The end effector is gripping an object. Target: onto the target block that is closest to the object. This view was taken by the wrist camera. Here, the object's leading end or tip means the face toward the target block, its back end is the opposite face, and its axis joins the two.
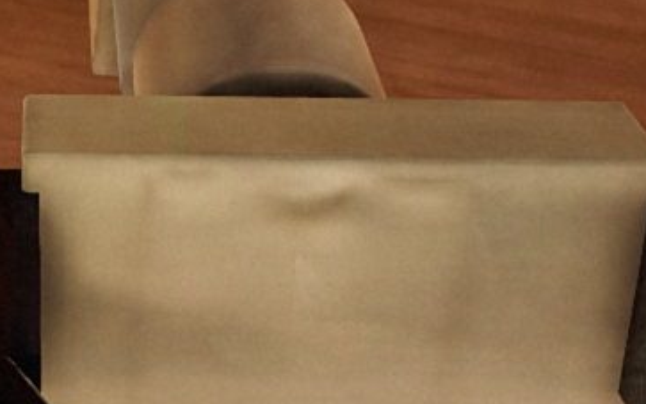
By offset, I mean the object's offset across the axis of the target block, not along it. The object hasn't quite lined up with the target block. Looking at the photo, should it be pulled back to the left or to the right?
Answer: It should be pulled back to the left.

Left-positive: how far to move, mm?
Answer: 3.0 mm

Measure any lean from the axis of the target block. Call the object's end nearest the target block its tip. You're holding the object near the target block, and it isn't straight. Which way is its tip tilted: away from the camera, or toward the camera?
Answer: away

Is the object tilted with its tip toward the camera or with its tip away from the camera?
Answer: It's tilted 4.4° with its tip away from the camera.

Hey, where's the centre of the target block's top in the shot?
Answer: [276, 189]

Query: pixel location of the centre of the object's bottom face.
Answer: [314, 223]

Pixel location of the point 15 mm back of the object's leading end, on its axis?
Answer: [336, 293]

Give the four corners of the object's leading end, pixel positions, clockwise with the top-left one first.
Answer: [23, 91], [624, 98], [585, 346], [21, 341]

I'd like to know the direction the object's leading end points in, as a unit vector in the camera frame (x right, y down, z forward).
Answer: [-0.02, -0.40, 0.92]

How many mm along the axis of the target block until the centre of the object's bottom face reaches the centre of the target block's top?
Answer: 8.3 mm

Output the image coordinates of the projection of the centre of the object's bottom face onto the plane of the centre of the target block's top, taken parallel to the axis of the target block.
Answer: [304, 183]

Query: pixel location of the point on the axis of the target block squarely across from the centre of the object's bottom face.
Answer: [285, 229]
